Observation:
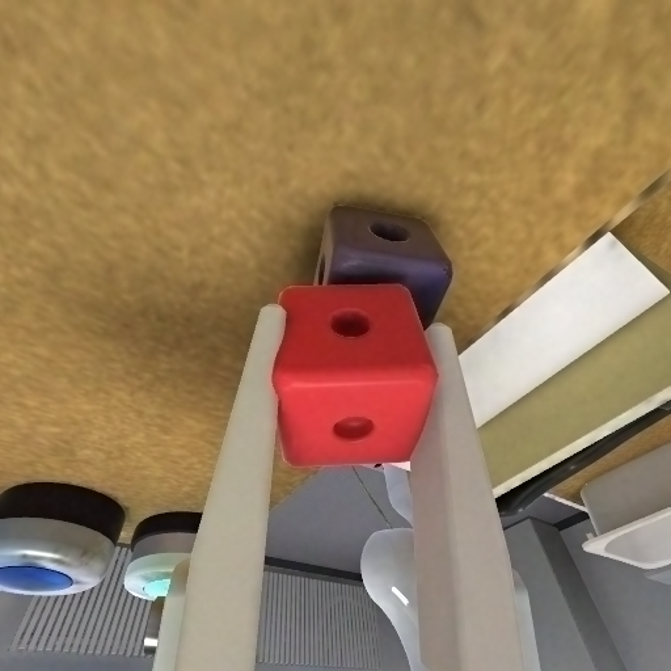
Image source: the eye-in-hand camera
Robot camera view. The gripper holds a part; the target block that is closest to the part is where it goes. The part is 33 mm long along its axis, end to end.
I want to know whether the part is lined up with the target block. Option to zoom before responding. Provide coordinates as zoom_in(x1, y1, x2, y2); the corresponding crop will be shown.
zoom_in(160, 160, 490, 490)
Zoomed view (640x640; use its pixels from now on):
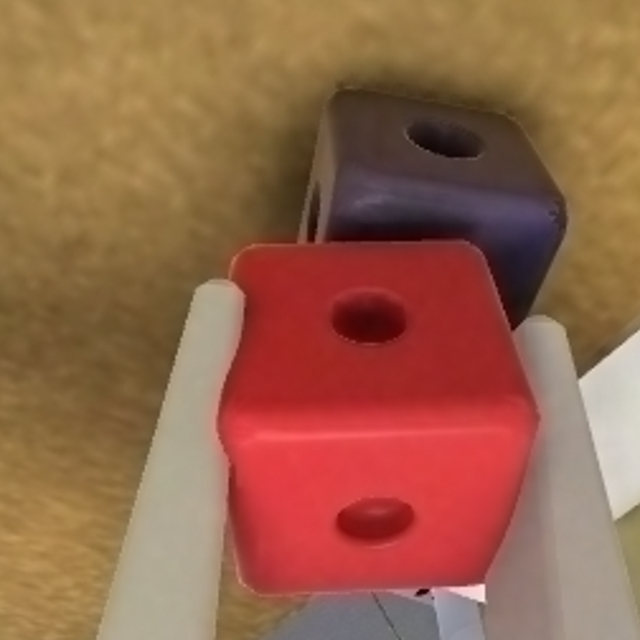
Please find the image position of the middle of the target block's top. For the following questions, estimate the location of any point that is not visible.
(431, 296)
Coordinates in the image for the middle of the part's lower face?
(354, 329)
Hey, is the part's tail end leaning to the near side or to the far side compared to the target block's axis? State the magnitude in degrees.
far side, 1 deg
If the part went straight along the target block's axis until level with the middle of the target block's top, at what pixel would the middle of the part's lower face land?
(352, 314)
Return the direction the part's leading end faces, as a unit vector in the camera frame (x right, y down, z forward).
[-0.06, -0.66, 0.75]
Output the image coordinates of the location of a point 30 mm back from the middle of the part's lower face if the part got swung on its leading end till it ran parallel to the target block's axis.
(374, 496)
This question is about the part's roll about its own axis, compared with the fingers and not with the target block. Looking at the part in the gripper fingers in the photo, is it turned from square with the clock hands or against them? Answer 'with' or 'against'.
against
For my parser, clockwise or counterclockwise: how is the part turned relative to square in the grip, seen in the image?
counterclockwise
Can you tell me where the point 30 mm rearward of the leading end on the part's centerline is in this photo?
(373, 499)
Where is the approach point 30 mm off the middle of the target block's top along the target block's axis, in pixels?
(470, 451)
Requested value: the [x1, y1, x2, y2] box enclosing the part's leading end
[233, 233, 480, 409]
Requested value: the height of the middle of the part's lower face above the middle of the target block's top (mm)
3.6 mm
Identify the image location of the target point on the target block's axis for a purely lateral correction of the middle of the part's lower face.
(434, 311)
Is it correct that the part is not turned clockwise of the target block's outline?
Yes
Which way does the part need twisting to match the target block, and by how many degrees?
Clockwise, 11°
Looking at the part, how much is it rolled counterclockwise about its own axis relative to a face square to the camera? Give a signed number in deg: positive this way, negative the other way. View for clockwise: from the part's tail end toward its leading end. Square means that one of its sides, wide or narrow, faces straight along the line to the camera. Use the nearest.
-6
